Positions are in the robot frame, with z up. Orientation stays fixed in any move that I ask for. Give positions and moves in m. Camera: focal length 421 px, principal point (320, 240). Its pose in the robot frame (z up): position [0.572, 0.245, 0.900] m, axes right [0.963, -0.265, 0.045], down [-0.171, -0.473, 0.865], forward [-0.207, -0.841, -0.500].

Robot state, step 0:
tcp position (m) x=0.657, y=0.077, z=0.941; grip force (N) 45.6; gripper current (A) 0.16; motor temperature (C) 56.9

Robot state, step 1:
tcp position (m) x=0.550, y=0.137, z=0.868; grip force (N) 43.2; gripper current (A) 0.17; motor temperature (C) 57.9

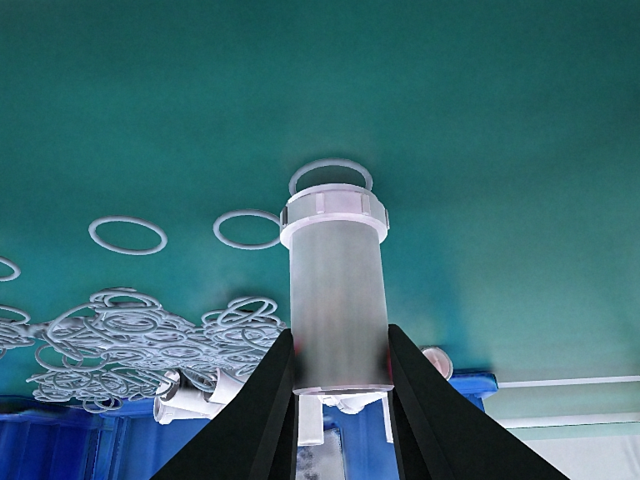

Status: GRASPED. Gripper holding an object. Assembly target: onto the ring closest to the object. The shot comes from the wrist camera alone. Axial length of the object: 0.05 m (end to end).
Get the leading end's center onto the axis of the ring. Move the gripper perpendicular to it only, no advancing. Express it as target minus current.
x=0.000, y=0.002, z=0.000
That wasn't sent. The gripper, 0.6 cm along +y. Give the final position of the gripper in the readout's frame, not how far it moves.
x=0.550, y=0.143, z=0.868
